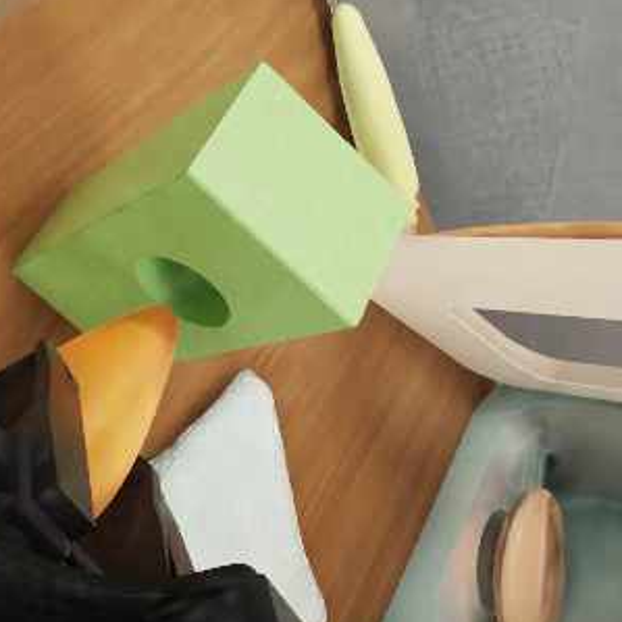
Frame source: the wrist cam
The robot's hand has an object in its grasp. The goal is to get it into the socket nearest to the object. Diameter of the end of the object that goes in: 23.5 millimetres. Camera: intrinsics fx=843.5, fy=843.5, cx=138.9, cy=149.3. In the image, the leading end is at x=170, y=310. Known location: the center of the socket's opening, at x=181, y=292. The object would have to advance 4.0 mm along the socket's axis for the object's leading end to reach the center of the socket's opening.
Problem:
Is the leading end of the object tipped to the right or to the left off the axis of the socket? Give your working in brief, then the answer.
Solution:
Leading end at x=170, y=310
20 mm back along its center line: x=115, y=373
If it were straight, that would be at x=126, y=381
The difference has a component of 13.1 px to the left
At about 4.58 px/mm, that's 13.1 / 4.58 = 2.9 mm
Its back end leans asin(2.9 / 20) = 8° that way, so its leading end points to the right
Answer: Right

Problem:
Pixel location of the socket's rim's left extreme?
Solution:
x=136, y=263

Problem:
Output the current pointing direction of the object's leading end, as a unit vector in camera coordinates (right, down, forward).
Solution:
[0.62, -0.60, 0.51]

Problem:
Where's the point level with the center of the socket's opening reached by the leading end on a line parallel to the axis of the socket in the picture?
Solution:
x=178, y=297
